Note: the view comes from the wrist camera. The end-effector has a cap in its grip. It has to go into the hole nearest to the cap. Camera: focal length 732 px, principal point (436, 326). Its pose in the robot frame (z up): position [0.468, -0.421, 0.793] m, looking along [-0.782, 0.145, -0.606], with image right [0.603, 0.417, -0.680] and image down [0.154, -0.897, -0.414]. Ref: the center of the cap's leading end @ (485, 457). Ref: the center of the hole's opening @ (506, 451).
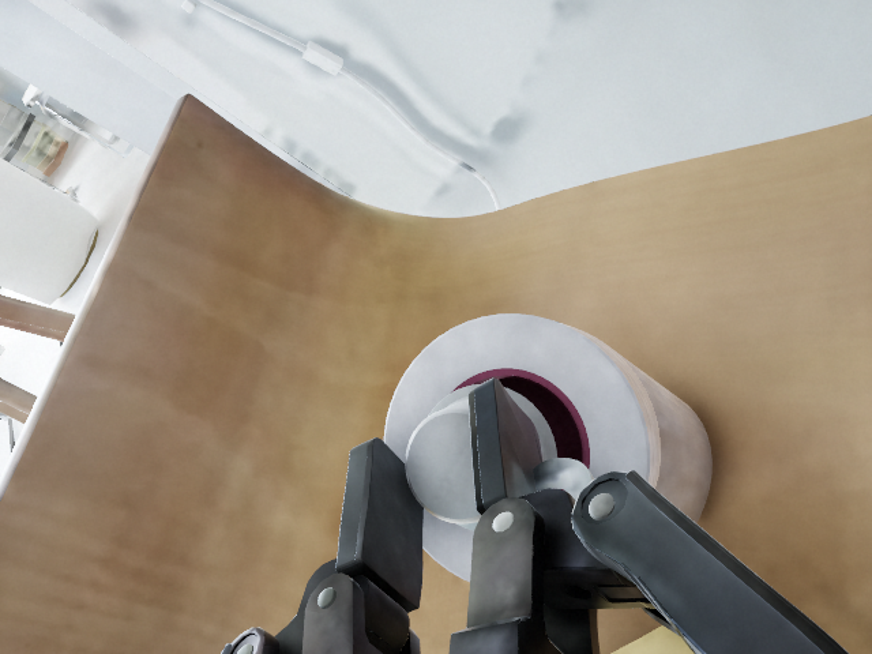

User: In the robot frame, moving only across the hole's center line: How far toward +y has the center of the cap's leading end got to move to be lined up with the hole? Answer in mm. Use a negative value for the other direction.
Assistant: 4
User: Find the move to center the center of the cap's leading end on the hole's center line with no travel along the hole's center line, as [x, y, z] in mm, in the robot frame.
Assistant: [4.4, 3.6, -1.5]
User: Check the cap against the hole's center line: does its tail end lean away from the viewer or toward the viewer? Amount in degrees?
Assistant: 1 degree toward
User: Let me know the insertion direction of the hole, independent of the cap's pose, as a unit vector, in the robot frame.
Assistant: [-0.47, 0.23, -0.85]
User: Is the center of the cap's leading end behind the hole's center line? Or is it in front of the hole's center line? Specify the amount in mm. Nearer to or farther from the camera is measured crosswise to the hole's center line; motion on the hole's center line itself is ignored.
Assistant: 6 mm behind
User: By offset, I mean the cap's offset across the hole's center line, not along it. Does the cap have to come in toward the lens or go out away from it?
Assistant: in
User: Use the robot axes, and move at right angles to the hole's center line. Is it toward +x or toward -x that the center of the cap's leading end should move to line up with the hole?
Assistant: +x
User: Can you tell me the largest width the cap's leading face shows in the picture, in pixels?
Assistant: 150
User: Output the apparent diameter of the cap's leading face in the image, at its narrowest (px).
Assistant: 138
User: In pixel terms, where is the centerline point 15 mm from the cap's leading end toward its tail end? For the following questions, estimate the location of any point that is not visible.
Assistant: (466, 462)
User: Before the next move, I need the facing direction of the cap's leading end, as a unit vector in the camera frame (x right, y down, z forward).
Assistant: [0.38, 0.08, 0.92]
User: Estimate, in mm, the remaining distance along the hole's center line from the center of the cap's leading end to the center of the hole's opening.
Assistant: 1 mm
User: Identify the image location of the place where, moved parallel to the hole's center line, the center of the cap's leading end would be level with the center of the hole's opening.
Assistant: (486, 457)
